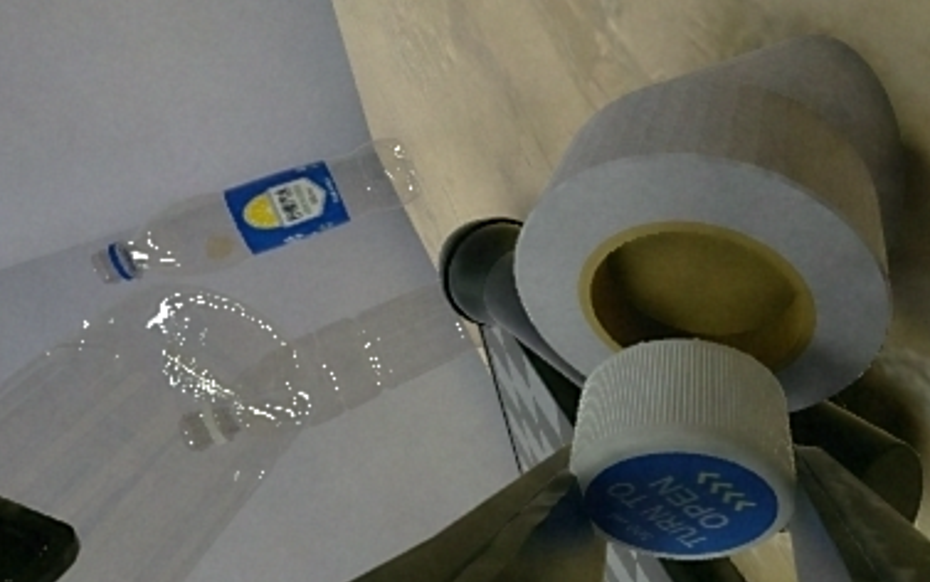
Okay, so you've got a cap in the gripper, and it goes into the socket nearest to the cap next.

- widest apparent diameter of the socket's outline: 216 px
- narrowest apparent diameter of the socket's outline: 142 px
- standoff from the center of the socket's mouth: 8.2 mm
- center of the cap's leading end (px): (683, 406)
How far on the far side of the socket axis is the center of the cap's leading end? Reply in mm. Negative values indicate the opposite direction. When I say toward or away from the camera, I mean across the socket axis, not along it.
+11.7
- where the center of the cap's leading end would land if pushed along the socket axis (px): (691, 361)
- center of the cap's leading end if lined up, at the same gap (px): (684, 358)
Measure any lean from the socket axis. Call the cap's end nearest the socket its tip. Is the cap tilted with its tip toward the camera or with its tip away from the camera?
It's tilted 4° with its tip away from the camera.
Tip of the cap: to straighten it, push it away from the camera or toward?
Toward
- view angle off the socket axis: 49°
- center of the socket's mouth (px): (693, 312)
